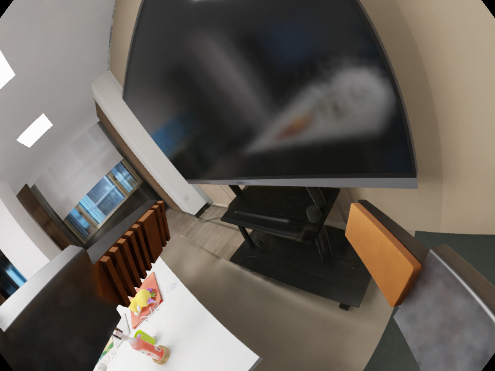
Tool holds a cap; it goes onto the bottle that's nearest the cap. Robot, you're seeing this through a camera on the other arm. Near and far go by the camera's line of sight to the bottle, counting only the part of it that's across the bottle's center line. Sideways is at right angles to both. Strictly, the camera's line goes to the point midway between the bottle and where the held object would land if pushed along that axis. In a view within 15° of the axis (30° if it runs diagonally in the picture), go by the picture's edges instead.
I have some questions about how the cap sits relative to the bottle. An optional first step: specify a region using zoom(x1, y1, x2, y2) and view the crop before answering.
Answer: zoom(60, 271, 160, 371)
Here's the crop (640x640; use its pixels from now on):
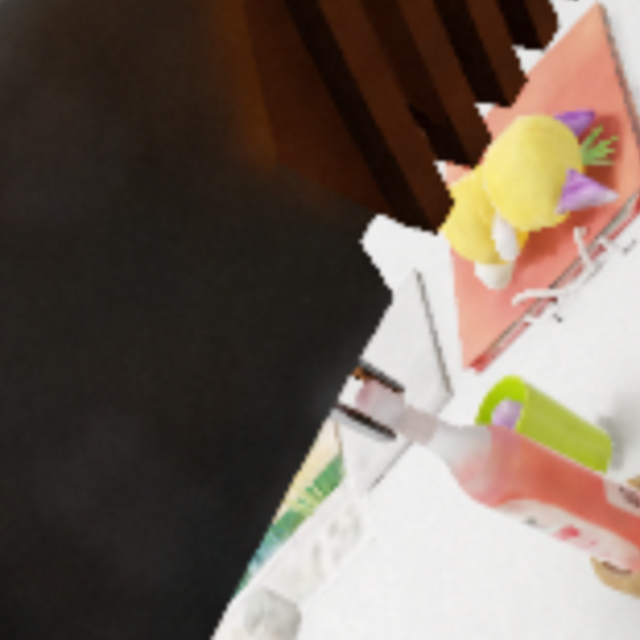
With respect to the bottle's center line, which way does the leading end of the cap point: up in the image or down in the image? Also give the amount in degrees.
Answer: Down, 2°
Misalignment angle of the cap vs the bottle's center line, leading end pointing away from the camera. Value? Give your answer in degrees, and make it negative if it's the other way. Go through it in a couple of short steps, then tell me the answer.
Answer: If it were straight, the cap would be seen about 66° from end-on
It's seen about 61° from end-on
Its rear end leans 66 - 61 = 5° closer to the camera, so its leading end points farther from the camera
=> 5
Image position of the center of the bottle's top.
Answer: (405, 419)
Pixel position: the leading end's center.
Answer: (392, 414)
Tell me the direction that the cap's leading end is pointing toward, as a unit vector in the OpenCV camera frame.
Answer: [0.46, 0.79, 0.41]
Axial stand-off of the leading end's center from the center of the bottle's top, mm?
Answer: Unclear at this size: roughly 0 to 95 mm. A closer look would settle it.
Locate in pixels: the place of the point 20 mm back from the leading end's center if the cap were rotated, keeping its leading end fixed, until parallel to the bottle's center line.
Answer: (367, 400)
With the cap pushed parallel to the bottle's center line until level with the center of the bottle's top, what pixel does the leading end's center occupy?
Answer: (403, 420)
